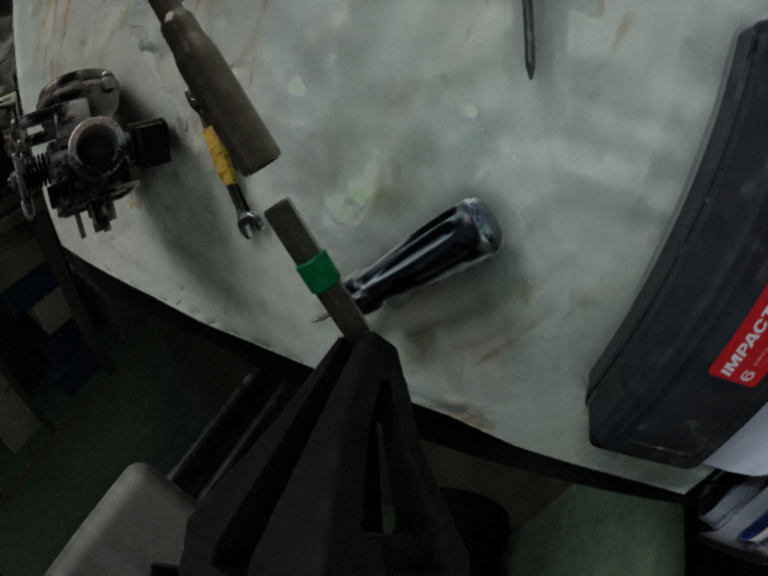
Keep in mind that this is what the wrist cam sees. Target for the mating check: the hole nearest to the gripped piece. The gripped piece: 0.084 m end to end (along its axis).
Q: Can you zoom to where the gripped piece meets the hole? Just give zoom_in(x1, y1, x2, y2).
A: zoom_in(220, 130, 380, 290)
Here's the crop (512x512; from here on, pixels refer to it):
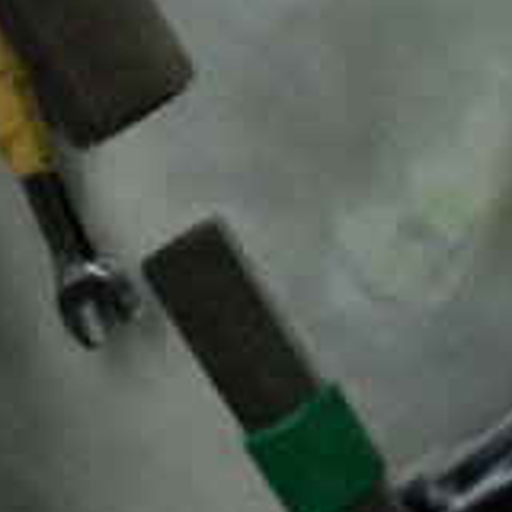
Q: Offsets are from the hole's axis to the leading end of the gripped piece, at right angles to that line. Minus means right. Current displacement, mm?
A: 2.8 mm
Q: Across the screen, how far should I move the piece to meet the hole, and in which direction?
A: 2.8 mm to the right
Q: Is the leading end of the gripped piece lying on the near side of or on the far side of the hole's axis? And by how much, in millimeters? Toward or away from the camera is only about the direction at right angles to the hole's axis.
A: Can't tell exactly from this view: somewhere between 2.0 mm to the near side and 15.0 mm to the far side. A closer look or another angle would help.
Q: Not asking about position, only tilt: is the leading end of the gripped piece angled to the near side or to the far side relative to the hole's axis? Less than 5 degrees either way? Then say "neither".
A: neither
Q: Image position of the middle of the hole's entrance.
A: [139, 115]
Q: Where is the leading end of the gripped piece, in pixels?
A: [178, 237]
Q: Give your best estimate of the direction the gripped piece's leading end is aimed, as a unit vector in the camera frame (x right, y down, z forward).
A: [-0.48, -0.80, -0.36]
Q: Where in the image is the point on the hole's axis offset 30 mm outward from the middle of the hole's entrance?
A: [325, 404]
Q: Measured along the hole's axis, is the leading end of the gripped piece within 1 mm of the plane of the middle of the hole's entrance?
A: no
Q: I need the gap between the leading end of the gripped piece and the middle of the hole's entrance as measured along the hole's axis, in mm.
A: 10.8 mm
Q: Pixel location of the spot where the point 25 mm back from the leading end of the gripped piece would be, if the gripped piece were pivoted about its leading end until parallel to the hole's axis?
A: [327, 463]
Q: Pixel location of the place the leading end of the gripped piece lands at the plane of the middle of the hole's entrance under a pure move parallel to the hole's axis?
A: [113, 136]
